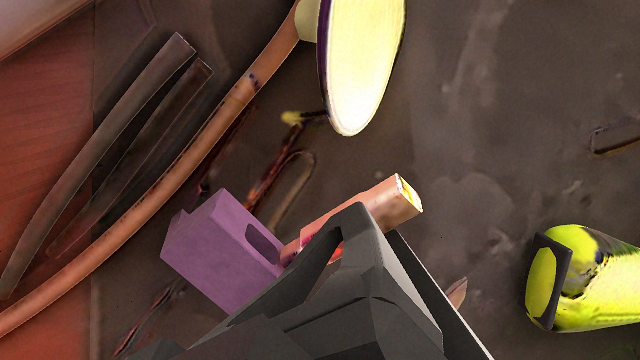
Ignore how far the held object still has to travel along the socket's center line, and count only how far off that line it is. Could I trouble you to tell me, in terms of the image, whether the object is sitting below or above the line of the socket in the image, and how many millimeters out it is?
Below, 12.3 mm
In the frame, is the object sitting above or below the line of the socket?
Below
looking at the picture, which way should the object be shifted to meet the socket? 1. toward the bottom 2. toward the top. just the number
2
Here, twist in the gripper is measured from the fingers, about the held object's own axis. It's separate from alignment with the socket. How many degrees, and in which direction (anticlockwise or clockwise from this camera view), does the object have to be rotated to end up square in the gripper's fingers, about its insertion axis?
11°, clockwise
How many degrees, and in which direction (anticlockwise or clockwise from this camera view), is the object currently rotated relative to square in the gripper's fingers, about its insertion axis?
11°, anticlockwise
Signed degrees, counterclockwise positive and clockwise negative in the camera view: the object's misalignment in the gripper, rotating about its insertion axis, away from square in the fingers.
11°
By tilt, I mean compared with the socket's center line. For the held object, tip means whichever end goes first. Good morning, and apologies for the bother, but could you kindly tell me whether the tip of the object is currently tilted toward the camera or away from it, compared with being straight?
Away
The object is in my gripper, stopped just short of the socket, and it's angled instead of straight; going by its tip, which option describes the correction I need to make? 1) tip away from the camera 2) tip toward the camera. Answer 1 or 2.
2
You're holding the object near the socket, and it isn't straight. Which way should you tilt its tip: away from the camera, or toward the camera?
toward
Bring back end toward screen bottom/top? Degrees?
Toward screen top, 4°
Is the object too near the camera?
No
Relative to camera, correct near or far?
Near
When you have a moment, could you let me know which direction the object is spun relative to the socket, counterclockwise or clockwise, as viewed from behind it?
Counterclockwise
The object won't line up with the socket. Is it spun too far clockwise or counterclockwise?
It's spun 10° too far counterclockwise.
